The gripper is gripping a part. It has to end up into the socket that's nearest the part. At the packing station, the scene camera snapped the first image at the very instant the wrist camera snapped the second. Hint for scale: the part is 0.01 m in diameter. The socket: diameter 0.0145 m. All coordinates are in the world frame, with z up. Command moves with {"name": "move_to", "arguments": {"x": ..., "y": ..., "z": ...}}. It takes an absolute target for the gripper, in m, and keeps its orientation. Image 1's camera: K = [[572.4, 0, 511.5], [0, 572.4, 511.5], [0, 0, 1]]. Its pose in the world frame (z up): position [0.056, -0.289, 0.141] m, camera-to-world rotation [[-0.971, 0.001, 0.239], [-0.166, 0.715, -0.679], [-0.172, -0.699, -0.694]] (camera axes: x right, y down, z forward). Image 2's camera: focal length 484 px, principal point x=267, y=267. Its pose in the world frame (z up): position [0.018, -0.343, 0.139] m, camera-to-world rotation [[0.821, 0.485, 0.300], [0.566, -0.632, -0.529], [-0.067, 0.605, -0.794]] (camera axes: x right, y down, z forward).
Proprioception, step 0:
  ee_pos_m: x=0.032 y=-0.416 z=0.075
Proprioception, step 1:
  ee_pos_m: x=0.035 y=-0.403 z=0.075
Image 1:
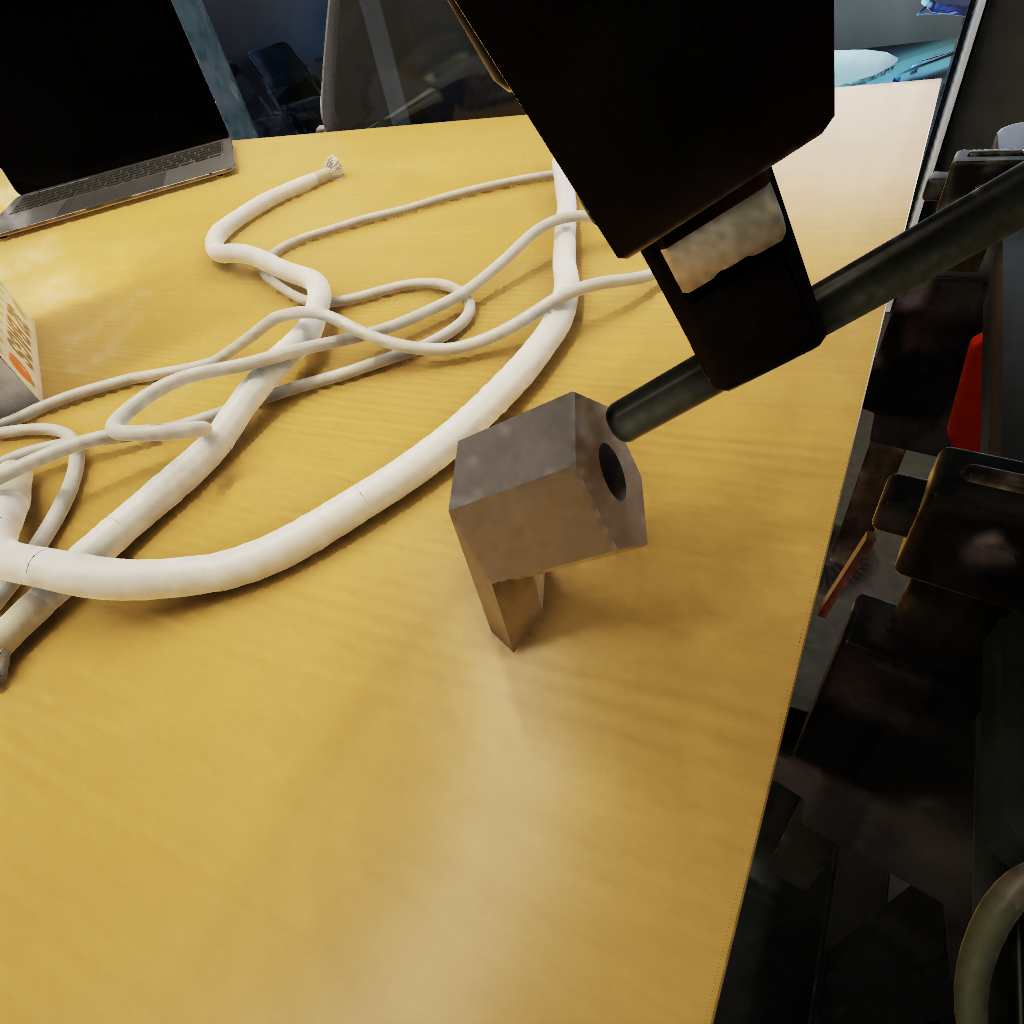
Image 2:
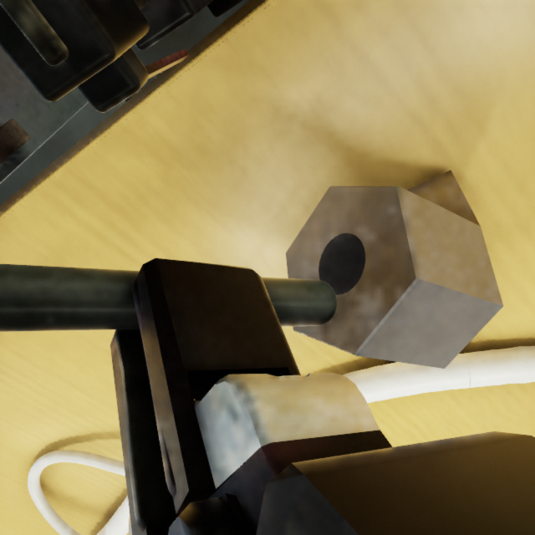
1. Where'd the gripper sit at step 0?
x=0.032 y=-0.416 z=0.075
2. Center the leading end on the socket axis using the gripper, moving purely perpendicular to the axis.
{"name": "move_to", "arguments": {"x": 0.032, "y": -0.398, "z": 0.068}}
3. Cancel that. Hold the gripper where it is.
{"name": "move_to", "arguments": {"x": 0.035, "y": -0.403, "z": 0.075}}
